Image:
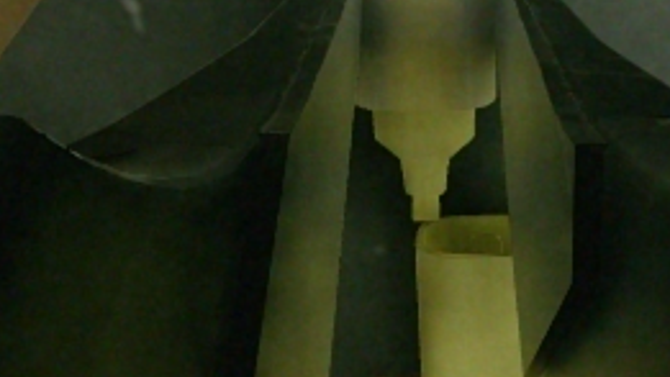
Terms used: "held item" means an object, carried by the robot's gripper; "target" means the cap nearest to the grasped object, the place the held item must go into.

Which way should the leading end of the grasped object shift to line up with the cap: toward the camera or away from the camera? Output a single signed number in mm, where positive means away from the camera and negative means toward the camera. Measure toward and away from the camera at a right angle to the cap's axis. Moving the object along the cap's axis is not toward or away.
-1.8
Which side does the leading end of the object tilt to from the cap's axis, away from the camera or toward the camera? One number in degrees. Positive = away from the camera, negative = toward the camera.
4.1
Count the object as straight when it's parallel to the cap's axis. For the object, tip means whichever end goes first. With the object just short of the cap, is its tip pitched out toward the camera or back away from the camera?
Back away from the camera
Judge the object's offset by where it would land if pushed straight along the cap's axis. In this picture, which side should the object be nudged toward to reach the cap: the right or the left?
It should be nudged toward the right.
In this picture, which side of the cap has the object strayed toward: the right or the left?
It has strayed toward the left.
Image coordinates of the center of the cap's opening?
(485, 234)
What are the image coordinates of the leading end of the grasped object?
(425, 219)
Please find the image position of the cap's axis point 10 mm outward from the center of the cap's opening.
(484, 178)
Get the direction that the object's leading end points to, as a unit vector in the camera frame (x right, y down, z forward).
[0.01, 0.97, 0.25]
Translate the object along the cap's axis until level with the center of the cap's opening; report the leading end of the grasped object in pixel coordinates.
(426, 231)
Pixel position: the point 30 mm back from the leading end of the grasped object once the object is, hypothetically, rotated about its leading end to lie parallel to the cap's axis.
(419, 48)
